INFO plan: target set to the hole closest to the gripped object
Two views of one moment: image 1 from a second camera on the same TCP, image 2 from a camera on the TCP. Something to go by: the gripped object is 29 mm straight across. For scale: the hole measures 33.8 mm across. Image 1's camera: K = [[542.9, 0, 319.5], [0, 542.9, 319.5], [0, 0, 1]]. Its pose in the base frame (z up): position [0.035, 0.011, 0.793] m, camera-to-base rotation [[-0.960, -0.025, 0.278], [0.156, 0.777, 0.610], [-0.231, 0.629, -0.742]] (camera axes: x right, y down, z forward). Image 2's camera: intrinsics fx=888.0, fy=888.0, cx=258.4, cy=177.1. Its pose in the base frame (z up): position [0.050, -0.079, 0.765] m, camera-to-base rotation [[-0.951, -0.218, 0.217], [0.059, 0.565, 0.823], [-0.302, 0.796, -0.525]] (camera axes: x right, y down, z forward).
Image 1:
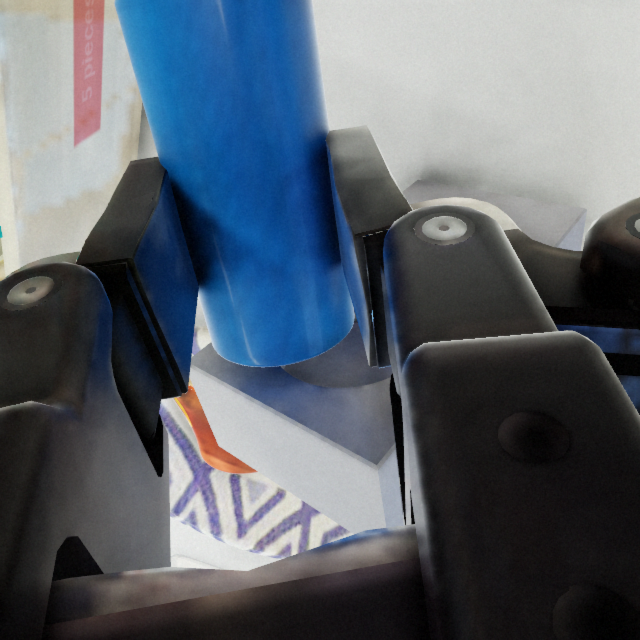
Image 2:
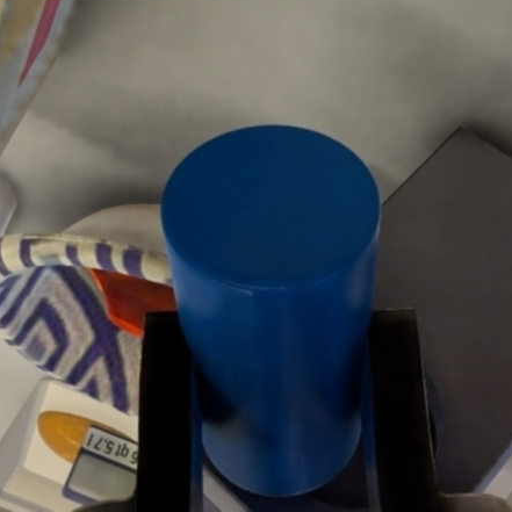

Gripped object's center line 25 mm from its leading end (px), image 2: [276, 343]
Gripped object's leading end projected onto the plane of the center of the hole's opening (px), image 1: [289, 348]
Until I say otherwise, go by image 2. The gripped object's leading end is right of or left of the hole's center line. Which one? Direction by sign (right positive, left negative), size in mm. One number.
-13
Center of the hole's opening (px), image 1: [349, 330]
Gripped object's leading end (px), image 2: [280, 419]
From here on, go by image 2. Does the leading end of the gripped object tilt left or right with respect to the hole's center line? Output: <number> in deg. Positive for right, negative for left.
-1
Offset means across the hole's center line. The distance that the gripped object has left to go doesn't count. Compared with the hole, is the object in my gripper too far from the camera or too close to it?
It's too close to the camera.
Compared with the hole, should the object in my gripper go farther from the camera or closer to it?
It should go farther from the camera.
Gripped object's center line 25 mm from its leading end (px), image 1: [258, 208]
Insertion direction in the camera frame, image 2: [0.06, 0.56, 0.82]
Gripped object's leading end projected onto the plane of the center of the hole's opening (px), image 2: [281, 430]
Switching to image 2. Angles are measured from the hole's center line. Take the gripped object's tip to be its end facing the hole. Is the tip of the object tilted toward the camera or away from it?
toward
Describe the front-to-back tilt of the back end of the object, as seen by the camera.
Leaning away from the camera
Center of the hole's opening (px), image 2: [351, 414]
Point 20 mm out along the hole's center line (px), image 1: [336, 249]
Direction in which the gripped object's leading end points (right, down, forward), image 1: [0.15, 0.86, 0.48]
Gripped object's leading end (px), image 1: [283, 327]
